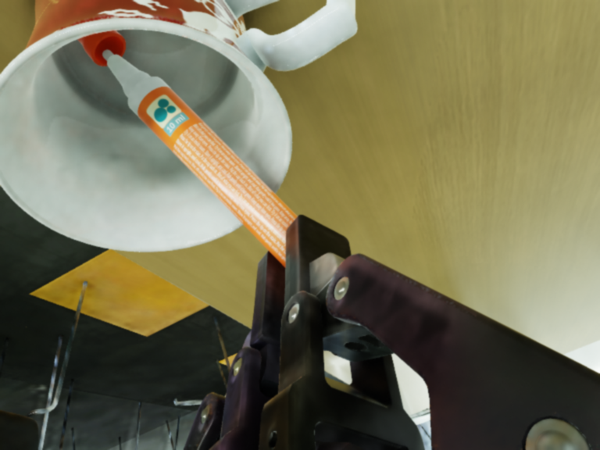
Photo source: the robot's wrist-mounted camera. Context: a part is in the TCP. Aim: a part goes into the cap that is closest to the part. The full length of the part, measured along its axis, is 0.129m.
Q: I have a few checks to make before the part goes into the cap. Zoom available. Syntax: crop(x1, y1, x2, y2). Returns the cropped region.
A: crop(60, 10, 160, 110)
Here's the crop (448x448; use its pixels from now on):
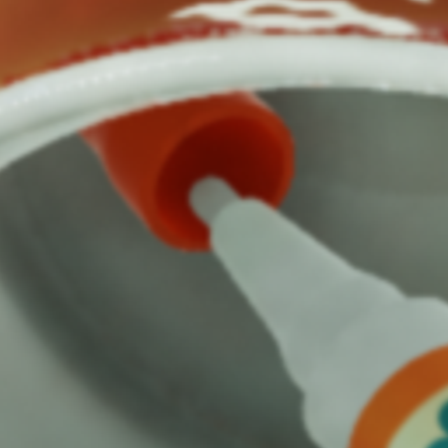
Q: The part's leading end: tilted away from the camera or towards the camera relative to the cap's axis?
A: away
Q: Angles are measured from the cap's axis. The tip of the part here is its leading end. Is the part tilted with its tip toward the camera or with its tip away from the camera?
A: It's tilted 2.0° with its tip away from the camera.
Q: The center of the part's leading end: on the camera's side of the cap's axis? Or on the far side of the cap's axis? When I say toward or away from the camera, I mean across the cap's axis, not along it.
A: camera's side
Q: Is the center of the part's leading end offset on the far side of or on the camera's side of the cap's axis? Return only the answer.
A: camera's side
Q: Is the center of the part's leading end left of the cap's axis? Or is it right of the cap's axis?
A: left
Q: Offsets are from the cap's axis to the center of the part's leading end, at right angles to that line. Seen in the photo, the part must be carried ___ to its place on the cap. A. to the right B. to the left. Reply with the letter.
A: A
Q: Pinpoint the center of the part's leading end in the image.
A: x=203, y=190
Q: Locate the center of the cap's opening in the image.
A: x=221, y=180
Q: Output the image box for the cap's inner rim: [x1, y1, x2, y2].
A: [155, 116, 283, 240]
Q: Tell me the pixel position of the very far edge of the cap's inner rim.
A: x=256, y=217
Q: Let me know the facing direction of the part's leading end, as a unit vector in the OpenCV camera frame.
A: [-0.70, -0.70, 0.12]
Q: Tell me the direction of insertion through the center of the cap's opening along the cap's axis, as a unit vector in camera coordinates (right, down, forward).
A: [-0.70, -0.71, 0.08]
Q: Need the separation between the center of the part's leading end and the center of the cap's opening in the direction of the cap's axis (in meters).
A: 0.002 m
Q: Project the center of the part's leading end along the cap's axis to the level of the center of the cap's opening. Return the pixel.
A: x=191, y=178
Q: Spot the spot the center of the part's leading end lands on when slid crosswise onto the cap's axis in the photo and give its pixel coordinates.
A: x=232, y=192
